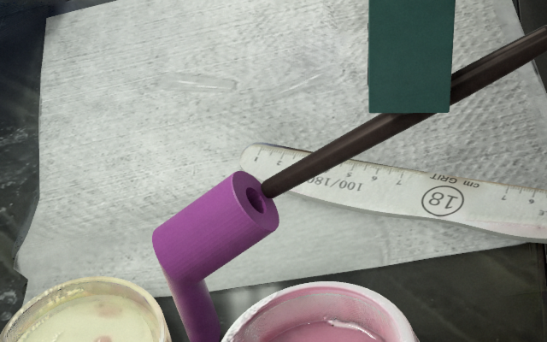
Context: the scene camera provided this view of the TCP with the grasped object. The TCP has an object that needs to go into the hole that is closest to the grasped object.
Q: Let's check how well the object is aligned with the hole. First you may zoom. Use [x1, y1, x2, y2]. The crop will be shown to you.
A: [220, 140, 320, 240]
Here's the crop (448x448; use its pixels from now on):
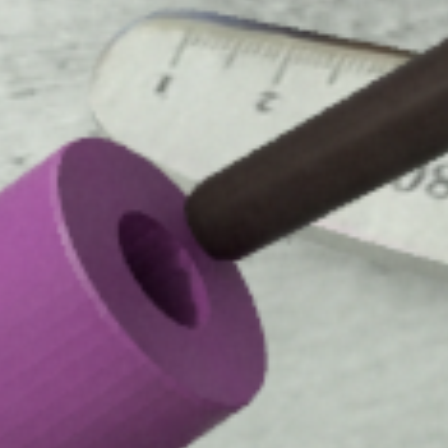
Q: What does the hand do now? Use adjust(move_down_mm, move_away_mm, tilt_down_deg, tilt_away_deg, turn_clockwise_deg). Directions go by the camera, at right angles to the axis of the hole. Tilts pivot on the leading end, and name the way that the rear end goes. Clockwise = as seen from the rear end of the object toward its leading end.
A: adjust(0.8, -8.5, -6, -1, 0)
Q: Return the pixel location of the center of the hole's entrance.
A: x=163, y=269
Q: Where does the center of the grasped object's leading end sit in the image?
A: x=199, y=232
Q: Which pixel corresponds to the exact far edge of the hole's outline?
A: x=187, y=253
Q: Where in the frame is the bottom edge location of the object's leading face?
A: x=219, y=268
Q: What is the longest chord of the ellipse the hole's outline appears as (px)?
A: 138 px
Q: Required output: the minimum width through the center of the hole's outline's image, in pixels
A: 58 px
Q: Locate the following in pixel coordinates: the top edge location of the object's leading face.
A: x=178, y=196
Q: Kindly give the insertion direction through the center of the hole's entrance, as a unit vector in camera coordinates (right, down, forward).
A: [-0.75, 0.53, 0.40]
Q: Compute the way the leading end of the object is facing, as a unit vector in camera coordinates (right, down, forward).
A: [-0.81, 0.45, 0.39]
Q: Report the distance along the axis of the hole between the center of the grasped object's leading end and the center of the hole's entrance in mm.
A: 0.2 mm
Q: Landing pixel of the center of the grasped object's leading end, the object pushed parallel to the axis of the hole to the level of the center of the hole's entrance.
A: x=197, y=233
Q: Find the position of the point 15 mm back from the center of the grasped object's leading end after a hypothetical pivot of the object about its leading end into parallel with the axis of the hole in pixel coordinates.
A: x=352, y=125
